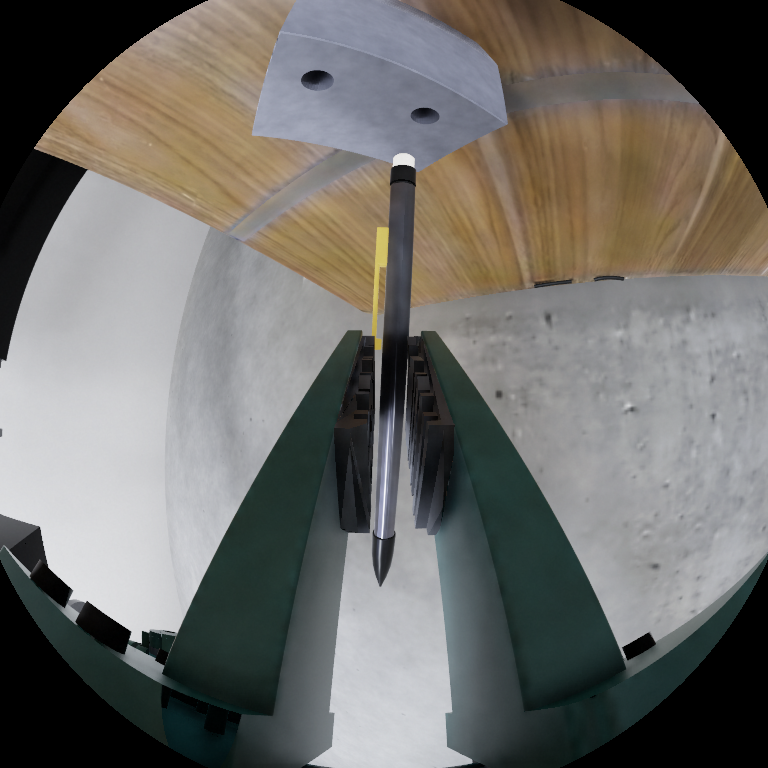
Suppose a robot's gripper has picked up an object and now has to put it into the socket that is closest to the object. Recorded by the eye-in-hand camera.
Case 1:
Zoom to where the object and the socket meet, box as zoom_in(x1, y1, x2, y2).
zoom_in(350, 60, 510, 220)
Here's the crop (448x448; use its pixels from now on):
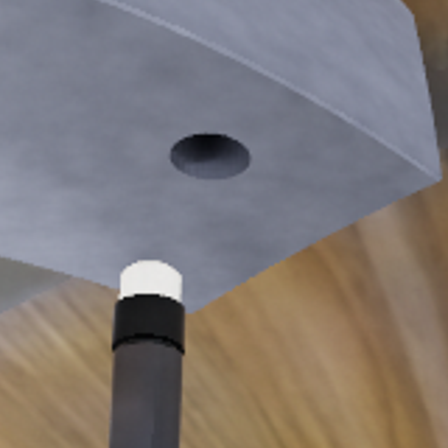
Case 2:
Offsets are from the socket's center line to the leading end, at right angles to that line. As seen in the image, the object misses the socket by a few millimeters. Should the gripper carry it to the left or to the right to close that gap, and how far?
To the right, 6.0 mm
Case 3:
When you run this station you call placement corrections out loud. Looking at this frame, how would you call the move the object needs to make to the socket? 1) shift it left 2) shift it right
2
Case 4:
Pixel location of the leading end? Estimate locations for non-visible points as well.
(151, 272)
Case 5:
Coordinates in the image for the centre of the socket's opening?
(210, 157)
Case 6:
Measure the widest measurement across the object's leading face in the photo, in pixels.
59
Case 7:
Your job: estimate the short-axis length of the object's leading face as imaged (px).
28
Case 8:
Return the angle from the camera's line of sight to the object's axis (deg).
58
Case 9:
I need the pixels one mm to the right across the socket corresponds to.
9.0
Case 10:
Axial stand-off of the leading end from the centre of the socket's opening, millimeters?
18.2 mm
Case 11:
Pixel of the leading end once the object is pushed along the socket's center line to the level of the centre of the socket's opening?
(156, 153)
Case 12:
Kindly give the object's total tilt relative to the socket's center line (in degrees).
1
